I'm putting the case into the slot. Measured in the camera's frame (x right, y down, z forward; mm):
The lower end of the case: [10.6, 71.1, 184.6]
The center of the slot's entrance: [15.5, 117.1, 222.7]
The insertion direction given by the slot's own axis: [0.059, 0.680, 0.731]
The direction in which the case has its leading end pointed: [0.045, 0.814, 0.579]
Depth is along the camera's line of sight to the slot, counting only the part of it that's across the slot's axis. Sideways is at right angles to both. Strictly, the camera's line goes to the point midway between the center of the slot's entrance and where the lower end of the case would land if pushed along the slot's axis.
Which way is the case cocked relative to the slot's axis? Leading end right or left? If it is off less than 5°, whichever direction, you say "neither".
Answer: neither
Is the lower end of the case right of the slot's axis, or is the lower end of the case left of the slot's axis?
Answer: left
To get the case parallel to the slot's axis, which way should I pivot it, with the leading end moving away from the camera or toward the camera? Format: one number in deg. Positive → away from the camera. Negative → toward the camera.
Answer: 12
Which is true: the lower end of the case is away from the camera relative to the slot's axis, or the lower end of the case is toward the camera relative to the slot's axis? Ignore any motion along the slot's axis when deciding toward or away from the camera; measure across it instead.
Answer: away
